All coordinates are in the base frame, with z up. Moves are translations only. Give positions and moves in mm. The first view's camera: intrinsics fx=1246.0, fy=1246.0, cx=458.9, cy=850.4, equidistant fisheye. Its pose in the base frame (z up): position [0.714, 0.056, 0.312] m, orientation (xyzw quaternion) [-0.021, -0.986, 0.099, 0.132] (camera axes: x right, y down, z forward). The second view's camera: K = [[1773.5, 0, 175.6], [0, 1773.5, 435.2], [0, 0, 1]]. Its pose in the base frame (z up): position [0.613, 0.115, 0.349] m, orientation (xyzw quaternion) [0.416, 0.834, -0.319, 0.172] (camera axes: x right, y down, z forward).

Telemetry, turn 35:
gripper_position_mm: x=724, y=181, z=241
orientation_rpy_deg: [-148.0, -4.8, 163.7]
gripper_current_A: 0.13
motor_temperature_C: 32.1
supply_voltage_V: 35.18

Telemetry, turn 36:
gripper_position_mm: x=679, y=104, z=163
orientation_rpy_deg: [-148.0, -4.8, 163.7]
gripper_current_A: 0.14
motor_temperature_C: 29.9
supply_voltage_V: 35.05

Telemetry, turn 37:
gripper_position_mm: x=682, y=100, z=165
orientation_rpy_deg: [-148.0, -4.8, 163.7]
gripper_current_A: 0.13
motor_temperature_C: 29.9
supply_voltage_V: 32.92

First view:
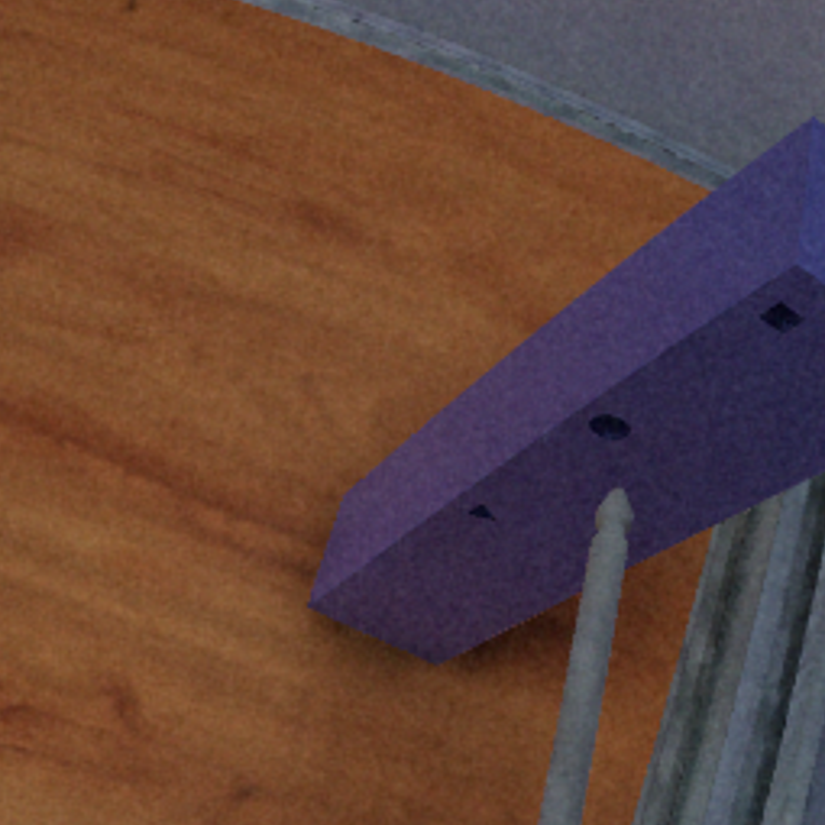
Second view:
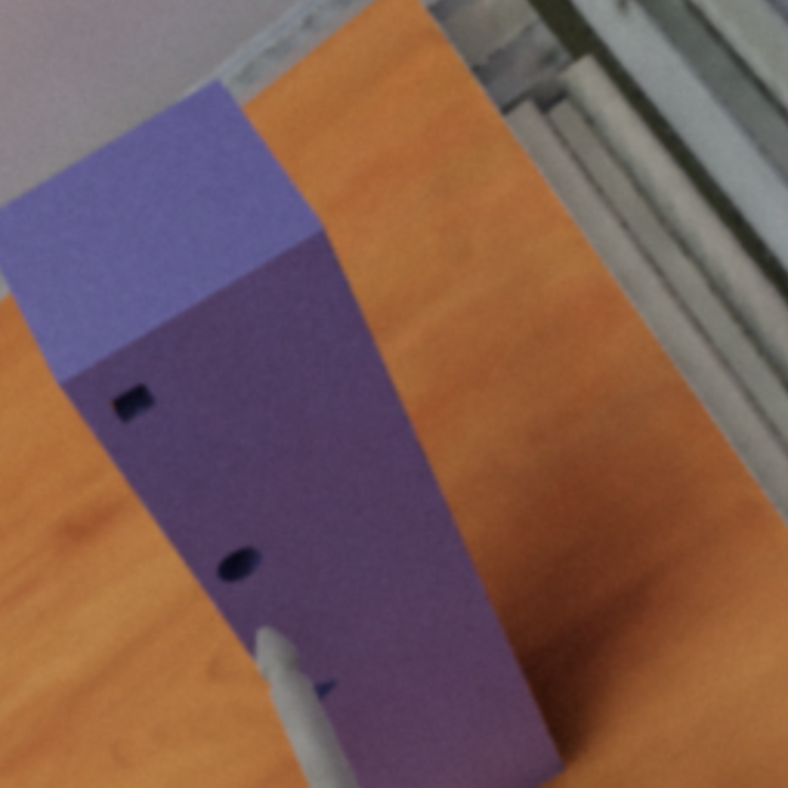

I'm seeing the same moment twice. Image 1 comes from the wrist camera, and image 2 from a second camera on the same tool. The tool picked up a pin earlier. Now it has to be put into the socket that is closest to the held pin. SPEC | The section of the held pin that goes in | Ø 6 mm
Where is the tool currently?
x=682, y=100, z=165
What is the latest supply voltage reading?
32.92 V
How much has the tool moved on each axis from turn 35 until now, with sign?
x=-42, y=-81, z=-76
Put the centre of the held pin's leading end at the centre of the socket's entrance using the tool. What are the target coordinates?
x=678, y=81, z=155
